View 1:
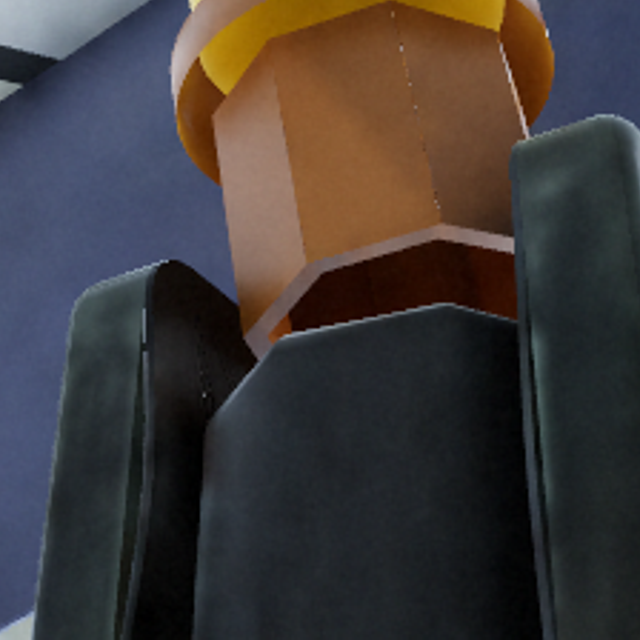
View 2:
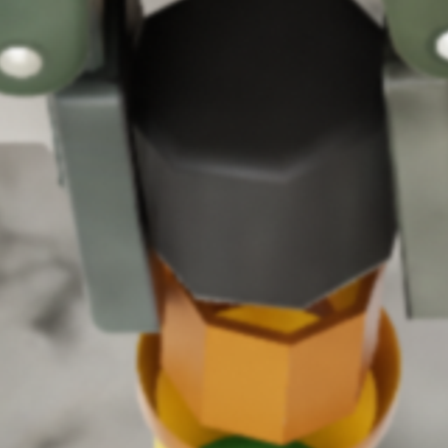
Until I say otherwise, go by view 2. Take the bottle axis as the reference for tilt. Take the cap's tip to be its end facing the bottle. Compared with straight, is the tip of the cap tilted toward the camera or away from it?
The tip is tilted 4° toward the camera.
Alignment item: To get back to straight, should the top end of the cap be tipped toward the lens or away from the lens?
The top end should be tipped 4° toward the lens.
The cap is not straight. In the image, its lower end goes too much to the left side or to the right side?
right
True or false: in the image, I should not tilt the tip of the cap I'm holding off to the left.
False
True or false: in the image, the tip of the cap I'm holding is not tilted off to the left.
True
